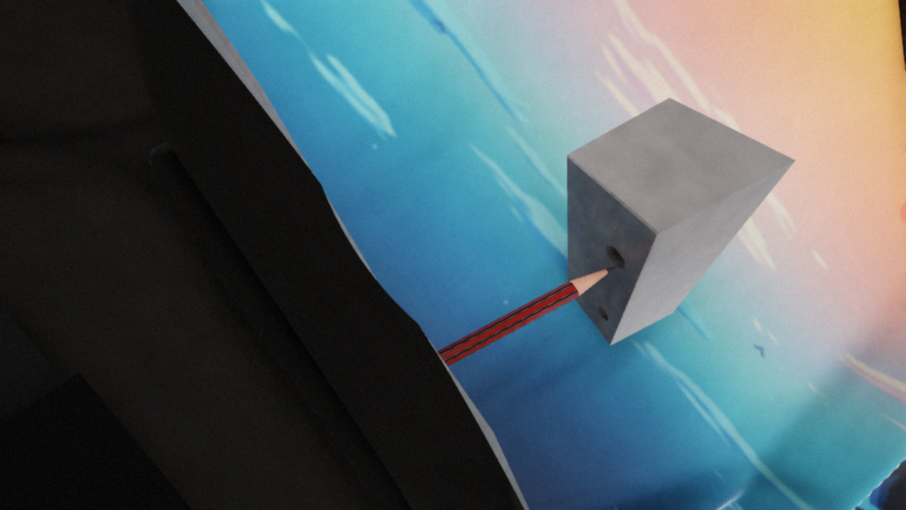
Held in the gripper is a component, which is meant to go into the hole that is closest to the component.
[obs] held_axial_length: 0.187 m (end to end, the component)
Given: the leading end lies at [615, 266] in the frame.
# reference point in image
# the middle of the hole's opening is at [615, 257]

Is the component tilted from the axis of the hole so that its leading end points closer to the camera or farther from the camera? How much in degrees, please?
farther, 1°
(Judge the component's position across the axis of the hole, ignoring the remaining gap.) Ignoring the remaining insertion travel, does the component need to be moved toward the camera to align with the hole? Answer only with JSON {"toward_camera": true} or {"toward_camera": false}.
{"toward_camera": true}
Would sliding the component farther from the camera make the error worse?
Yes
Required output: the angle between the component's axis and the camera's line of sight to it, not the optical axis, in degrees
68°
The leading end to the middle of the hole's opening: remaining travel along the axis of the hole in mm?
1 mm
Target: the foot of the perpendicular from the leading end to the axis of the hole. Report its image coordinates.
[612, 258]
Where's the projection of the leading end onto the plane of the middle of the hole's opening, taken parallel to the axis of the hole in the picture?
[617, 265]
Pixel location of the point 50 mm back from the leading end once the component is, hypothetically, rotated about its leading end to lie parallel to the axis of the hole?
[506, 324]
